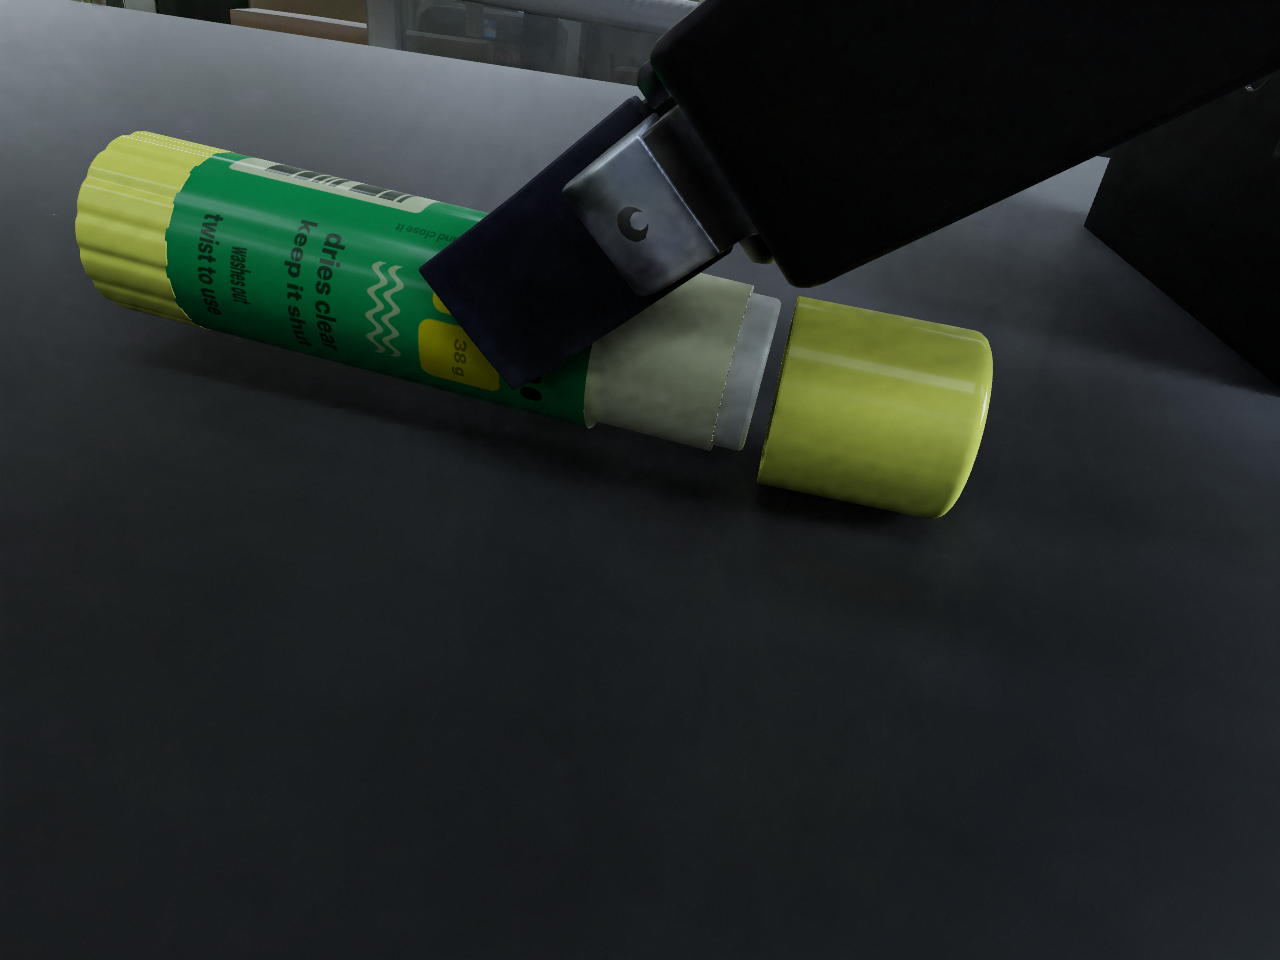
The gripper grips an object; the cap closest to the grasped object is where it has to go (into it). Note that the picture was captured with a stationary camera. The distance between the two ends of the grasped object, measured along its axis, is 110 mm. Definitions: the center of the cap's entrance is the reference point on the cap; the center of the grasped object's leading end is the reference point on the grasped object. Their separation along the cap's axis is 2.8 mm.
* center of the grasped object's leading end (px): (762, 377)
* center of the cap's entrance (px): (777, 390)
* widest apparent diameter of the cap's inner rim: 173 px
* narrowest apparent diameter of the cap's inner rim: 3 px
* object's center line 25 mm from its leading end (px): (612, 339)
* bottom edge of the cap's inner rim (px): (758, 473)
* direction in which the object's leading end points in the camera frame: [0.96, 0.26, -0.10]
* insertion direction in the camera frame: [0.97, 0.21, -0.11]
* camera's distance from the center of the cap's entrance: 14.2 cm
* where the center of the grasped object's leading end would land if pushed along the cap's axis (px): (779, 380)
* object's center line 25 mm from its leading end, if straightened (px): (610, 346)
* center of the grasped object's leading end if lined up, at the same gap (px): (759, 387)

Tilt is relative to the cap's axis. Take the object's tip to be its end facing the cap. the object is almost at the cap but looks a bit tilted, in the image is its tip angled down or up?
its tip is angled down.

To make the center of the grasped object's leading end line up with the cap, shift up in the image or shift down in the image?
down

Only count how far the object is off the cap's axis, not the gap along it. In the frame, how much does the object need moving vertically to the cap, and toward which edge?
2 mm, toward the bottom edge
